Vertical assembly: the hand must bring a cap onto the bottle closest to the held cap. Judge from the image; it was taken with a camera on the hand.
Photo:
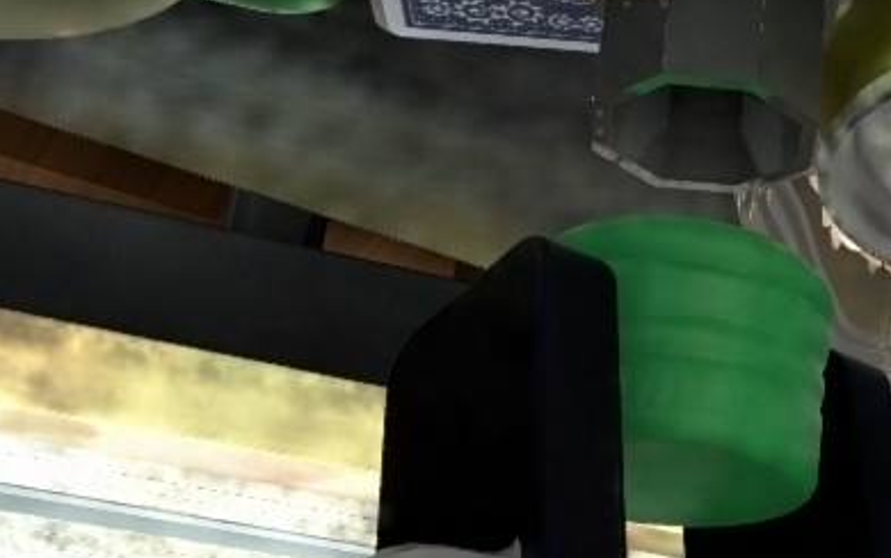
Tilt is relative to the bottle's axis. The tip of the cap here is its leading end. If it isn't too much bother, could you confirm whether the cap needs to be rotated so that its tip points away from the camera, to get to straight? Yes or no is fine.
Yes
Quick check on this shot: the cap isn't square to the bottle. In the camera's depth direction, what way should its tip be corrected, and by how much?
Away from the camera, 2°
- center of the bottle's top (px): x=703, y=137
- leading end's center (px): x=682, y=274
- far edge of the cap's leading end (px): x=677, y=330
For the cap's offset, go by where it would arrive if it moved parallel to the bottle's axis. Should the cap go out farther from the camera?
No
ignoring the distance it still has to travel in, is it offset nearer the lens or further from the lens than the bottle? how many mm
further from the lens, 2 mm
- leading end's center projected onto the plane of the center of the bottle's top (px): x=693, y=149
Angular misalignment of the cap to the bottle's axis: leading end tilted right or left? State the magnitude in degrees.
2 deg right
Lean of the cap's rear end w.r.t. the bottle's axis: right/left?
left
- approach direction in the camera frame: [0.03, -0.85, 0.53]
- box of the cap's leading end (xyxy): [530, 206, 833, 332]
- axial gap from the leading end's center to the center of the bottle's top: 12 mm
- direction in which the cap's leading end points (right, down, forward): [0.07, -0.87, 0.50]
